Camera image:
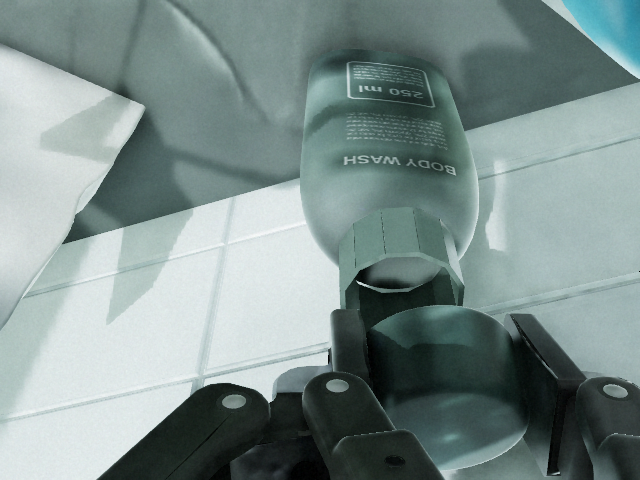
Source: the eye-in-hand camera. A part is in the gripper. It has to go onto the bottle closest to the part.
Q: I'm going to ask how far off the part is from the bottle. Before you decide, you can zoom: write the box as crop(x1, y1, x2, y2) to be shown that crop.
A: crop(230, 140, 570, 480)
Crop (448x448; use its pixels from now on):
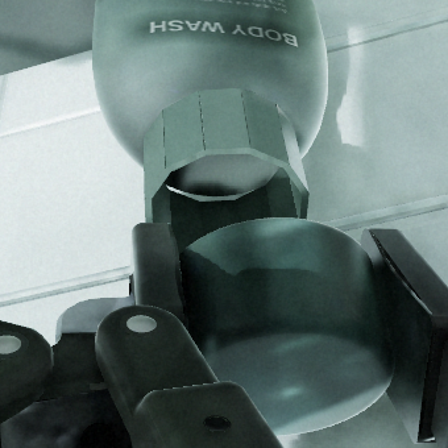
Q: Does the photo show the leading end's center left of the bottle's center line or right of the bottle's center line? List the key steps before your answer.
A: Leading end at [267, 275], bottle at [225, 211]
Gap along the axis ≈ 15.6 mm
Pushed straight on, it lands at [257, 218]
Its miss has a component of 29.7 px right
Scale that way ≈ 5.06 px/mm
Offset = 29.7 / 5.06 = 5.9 mm
=> Right
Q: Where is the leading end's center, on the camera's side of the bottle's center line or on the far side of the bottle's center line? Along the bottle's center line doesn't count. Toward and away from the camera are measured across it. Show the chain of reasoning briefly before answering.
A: Leading end at [267, 275], bottle at [225, 211]
Gap along the axis ≈ 15.6 mm
Pushed straight on, it lands at [257, 218]
Its miss has a component of 10.7 px away from the camera
Scale that way ≈ 3.67 px/mm
Offset = 10.7 / 3.67 = 2.9 mm
=> Far side
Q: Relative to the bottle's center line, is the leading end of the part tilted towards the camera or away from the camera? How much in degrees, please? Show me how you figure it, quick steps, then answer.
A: If it were straight, the part would be seen about 47° from end-on
It's seen about 53° from end-on
Its tail end leans 53 - 47 = 6° away from the camera, so its leading end points towards the camera
=> Towards, 6°
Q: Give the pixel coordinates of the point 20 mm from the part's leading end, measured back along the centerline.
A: [282, 370]
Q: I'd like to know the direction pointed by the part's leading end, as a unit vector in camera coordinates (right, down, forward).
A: [0.00, -0.68, 0.74]
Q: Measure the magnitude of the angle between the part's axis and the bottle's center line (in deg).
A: 5°
